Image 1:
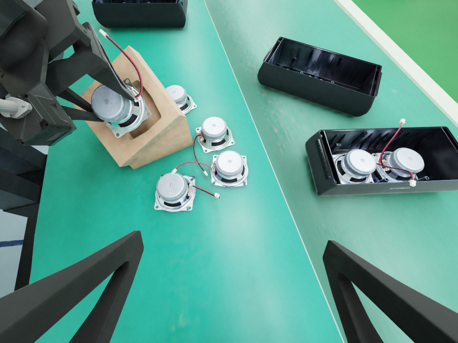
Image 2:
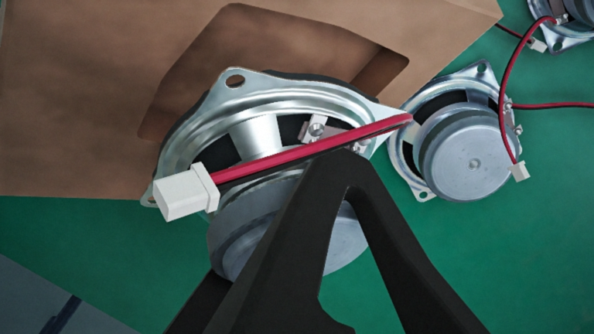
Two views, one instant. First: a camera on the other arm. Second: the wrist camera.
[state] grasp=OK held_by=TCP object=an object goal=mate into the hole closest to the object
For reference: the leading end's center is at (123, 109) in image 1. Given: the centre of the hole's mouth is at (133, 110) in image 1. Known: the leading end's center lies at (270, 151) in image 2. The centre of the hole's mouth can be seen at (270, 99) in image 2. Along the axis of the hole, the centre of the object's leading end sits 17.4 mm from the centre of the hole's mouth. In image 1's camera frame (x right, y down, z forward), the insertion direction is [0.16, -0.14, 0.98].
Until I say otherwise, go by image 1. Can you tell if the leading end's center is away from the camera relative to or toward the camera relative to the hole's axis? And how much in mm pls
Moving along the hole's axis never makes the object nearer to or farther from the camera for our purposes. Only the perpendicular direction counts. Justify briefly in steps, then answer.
Image 1: leading end at (123, 109), hole at (133, 110)
Image 2: leading end at (270, 151), hole at (270, 99)
Let g be the gap along the axis, d the offset away from image 1's camera, and s the offset downward in image 1
s ≈ 0.8 mm
In image 1 it looks 12.8 mm out along the axis: 0.57 g + 0.82 d = 12.8
In image 2 it looks 15.1 mm out along the axis: 0.84 g + 0.04 d + 0.55 s = 15.1
Solving: g = 17.3 mm, d = 3.6 mm
=> 3.6 mm away

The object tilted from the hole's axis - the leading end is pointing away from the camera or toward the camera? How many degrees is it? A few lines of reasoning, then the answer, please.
Leading end at (123, 109)
50 mm back along its center line: (98, 98)
If it were straight, that would be at (94, 101)
The difference has a component of 2.6 px toward the camera
At about 0.78 px/mm, that's 2.6 / 0.78 = 3.3 mm
Its tail end leans asin(3.3 / 50) = 4° that way, so its leading end points away from the camera
=> 4 degrees away

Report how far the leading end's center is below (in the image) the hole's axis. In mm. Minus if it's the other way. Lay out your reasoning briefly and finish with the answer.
Leading end at (123, 109), hole at (133, 110)
Gap along the axis ≈ 17.4 mm
Pushed straight in, it lands at (131, 110)
Its miss has a component of 0.6 px down in the image
Scale that way ≈ 0.68 px/mm
Offset = 0.6 / 0.68 = 0.9 mm
=> 0.9

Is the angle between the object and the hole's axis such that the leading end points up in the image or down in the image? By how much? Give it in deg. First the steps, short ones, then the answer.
Leading end at (123, 109)
50 mm back along its center line: (98, 98)
If it were straight, that would be at (94, 101)
The difference has a component of 4.5 px up in the image
At about 0.88 px/mm, that's 4.5 / 0.88 = 5.1 mm
Its tail end leans asin(5.1 / 50) = 6° that way, so its leading end points down in the image
=> 6 degrees down
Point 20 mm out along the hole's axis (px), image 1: (124, 108)
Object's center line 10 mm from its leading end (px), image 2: (278, 178)
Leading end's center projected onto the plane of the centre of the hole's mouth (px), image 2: (260, 103)

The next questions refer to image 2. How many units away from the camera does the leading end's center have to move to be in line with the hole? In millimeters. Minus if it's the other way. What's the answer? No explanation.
-1.1

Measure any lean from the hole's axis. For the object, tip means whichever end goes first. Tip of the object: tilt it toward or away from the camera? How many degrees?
Toward, 6°

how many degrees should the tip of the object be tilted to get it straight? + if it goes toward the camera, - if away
+6°
